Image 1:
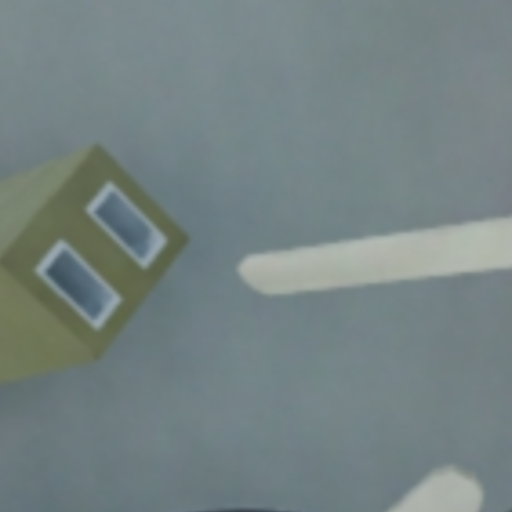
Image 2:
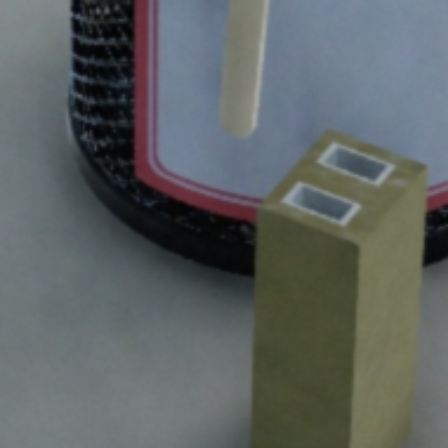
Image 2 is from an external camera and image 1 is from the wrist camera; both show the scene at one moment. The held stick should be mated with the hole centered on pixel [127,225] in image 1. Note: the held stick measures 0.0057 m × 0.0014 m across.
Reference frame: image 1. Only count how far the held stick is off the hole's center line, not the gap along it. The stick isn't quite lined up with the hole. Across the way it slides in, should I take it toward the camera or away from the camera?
toward
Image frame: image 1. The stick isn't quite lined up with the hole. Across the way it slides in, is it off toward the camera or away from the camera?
away
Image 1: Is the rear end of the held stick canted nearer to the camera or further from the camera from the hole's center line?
nearer
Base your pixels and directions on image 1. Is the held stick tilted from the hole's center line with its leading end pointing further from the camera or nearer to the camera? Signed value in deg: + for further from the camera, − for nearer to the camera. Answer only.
6.5
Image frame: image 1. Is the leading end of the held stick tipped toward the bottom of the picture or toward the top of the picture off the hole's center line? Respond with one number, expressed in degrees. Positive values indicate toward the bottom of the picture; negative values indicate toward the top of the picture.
-3.8
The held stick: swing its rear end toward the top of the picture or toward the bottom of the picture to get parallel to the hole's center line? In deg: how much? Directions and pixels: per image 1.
up, 3.8°
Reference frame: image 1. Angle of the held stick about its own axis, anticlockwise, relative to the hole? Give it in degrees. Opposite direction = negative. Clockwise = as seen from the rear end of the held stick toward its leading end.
-0.1
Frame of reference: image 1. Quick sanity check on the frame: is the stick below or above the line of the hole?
Below
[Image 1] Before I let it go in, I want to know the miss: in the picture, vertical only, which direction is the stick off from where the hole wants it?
Down
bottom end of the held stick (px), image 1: (248, 277)
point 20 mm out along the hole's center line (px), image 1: (222, 194)
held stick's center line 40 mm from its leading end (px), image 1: (444, 251)
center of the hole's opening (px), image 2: (321, 203)
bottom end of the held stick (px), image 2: (235, 135)
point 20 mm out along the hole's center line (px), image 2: (325, 98)
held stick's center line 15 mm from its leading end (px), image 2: (244, 49)
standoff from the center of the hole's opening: 8.6 mm
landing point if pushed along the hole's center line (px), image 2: (234, 180)
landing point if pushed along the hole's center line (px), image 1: (207, 288)
